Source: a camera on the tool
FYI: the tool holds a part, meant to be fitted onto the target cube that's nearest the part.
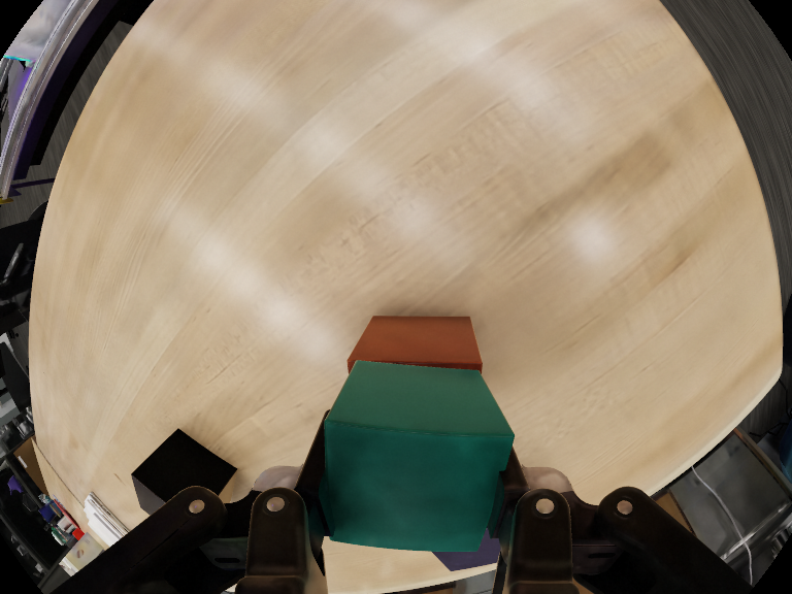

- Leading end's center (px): (412, 419)
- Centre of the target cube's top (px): (414, 417)
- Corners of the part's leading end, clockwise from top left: (356, 359), (479, 369), (461, 468), (352, 460)
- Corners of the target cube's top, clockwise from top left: (345, 359), (483, 361), (472, 461), (358, 457)
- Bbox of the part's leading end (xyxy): [352, 359, 479, 468]
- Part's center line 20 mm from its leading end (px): (411, 449)
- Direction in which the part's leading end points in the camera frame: [0.06, -0.13, 0.99]
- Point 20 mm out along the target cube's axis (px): (409, 451)
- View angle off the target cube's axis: 38°
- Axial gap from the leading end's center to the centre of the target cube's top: 5 mm
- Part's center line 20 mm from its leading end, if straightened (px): (407, 456)
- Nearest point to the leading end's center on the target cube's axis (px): (413, 425)
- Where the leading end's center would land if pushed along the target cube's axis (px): (413, 411)
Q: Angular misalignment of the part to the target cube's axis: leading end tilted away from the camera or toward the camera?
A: Away
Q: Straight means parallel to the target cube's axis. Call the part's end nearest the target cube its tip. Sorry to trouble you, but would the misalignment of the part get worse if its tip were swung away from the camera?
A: Yes
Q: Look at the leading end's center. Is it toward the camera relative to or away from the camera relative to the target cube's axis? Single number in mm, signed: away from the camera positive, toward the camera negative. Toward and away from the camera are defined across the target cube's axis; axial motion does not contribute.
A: -3
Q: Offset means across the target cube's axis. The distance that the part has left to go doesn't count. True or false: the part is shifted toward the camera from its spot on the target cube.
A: True
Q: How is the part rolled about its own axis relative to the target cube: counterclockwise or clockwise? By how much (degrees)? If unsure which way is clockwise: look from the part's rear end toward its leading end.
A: Clockwise, 6°
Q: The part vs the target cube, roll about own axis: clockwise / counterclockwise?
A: Clockwise
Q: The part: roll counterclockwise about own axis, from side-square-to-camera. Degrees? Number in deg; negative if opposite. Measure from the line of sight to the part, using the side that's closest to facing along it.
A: -4
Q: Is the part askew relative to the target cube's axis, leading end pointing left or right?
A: Left
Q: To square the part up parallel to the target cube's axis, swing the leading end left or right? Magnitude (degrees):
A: Right, 3°
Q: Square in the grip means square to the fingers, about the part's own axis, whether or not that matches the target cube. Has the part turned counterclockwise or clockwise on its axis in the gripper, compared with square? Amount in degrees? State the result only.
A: Clockwise, 6°
